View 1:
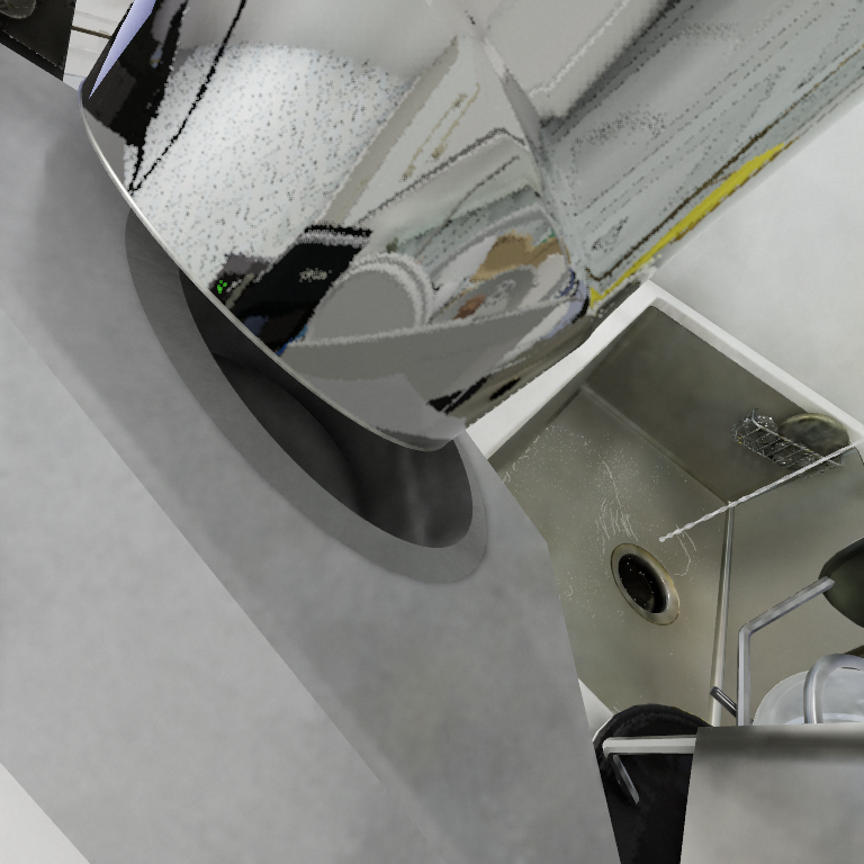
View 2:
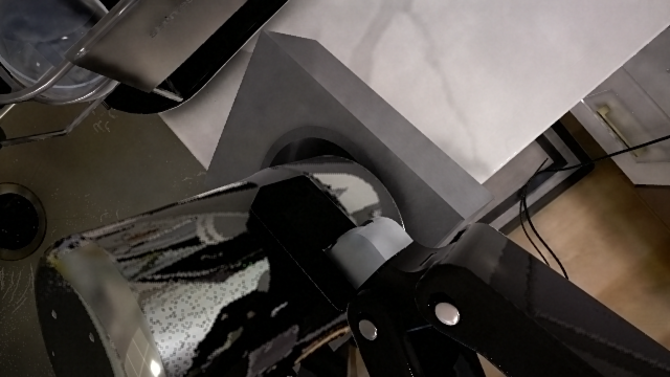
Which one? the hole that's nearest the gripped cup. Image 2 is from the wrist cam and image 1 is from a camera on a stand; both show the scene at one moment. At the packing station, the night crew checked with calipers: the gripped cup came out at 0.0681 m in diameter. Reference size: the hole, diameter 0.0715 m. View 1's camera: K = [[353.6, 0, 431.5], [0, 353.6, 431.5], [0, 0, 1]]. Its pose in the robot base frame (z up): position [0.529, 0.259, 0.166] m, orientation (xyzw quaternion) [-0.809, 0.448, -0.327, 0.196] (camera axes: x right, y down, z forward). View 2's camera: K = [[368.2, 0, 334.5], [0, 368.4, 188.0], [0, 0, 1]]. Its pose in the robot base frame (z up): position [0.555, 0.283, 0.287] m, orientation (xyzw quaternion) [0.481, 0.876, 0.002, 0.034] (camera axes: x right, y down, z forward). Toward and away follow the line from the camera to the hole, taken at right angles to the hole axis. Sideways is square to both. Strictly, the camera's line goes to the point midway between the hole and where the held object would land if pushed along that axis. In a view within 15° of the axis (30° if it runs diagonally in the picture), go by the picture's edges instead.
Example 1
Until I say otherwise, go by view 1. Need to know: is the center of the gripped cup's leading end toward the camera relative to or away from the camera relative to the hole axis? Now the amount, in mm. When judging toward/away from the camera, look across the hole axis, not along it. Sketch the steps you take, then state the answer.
View 1: leading end at (329, 293), hole at (369, 380)
View 2: leading end at (335, 233), hole at (315, 214)
Let g be the gap along the axis, d the offset away from view 1's camera, and s the offset downward in view 1
s ≈ -16.5 mm
In view 1 it looks 4.3 mm out along the axis: 0.94 g + 0.33 d + 0.04 s = 4.3
In view 2 it looks 10.6 mm across the axis (down is positive): 0.7 d - 0.71 s = 10.6
Solving: g = 5.8 mm, d = -1.6 mm
Answer: 1.6 mm toward

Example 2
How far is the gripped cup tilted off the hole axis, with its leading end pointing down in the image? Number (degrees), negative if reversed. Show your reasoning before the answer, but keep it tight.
Leading end at (329, 293)
50 mm back along its center line: (578, 49)
If it were straight, that would be at (582, 56)
The difference has a component of 8.9 px up in the image
At about 8.42 px/mm, that's 8.9 / 8.42 = 1.1 mm
Its rear end leans asin(1.1 / 50) = 1° that way, so its leading end points down in the image
Answer: +1

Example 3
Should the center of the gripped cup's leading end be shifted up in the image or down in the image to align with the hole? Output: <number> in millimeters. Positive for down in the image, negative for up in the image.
+16.5
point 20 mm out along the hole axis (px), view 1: (448, 317)
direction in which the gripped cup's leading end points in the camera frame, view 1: [-0.77, 0.57, 0.28]
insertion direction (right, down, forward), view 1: [-0.79, 0.55, 0.28]
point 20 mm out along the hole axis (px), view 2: (284, 225)
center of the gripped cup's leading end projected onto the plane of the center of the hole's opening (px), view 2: (343, 229)
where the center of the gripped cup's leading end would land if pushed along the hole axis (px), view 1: (306, 314)
